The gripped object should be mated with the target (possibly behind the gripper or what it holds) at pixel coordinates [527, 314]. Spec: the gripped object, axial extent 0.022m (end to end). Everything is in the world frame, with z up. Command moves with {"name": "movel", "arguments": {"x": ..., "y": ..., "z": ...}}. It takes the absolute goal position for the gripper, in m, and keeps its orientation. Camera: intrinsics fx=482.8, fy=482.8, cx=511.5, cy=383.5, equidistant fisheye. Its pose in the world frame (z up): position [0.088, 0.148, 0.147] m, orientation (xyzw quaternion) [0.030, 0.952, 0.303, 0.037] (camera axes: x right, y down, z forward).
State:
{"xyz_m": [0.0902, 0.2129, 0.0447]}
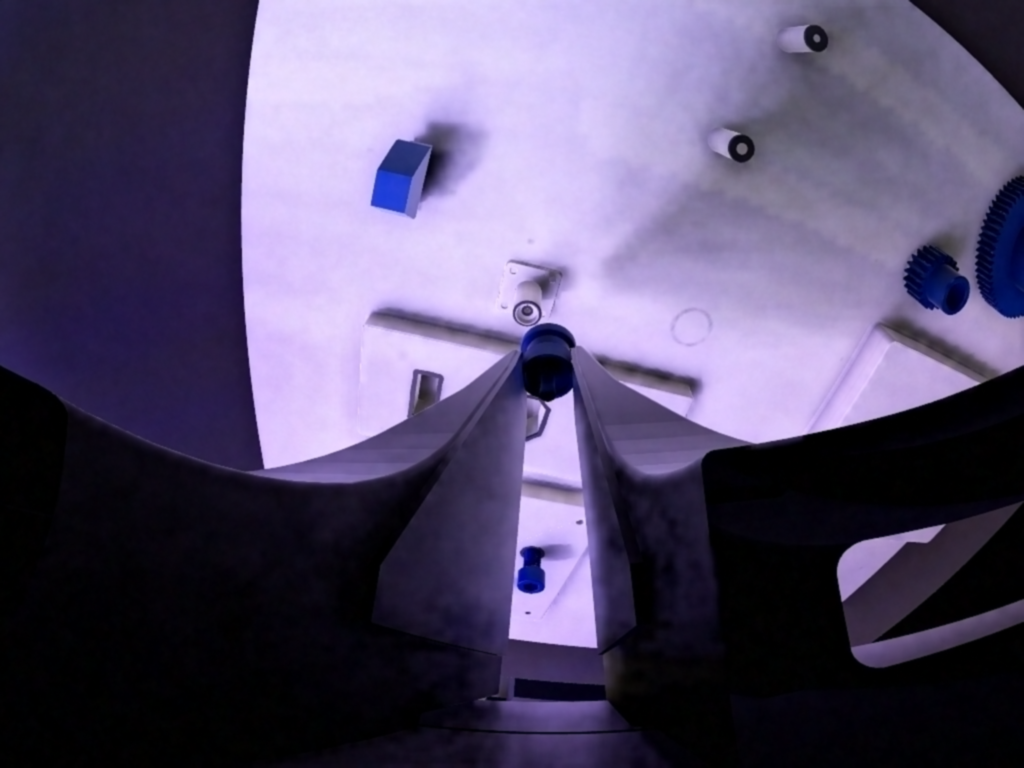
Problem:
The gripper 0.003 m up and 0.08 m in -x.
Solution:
{"name": "movel", "arguments": {"x": 0.0102, "y": 0.2129, "z": 0.0477}}
